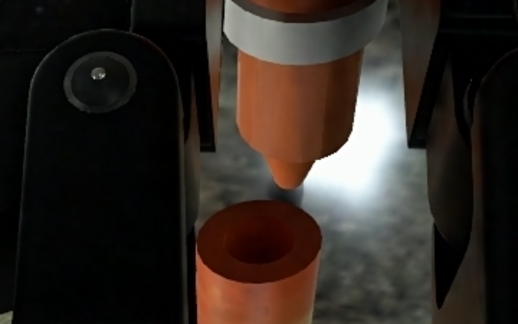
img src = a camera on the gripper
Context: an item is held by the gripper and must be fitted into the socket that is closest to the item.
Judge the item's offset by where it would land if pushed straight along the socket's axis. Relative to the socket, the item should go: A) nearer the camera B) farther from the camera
B

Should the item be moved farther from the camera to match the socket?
Yes

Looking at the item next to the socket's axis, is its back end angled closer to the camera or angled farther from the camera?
closer

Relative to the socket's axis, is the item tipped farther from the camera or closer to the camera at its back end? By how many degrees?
closer, 8.0°

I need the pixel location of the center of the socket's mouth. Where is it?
x=259, y=240

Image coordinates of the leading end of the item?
x=289, y=178

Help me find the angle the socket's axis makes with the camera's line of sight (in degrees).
46.2°

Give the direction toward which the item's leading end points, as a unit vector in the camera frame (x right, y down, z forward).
[0.02, 0.73, 0.68]

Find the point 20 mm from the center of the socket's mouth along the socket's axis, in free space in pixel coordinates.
x=265, y=136

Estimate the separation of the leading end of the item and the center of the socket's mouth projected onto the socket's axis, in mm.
15.2 mm

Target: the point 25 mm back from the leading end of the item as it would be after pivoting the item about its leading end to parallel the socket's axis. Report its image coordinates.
x=301, y=27

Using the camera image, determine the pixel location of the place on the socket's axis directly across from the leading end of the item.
x=264, y=163

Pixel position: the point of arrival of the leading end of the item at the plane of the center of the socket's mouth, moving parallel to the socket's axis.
x=283, y=256
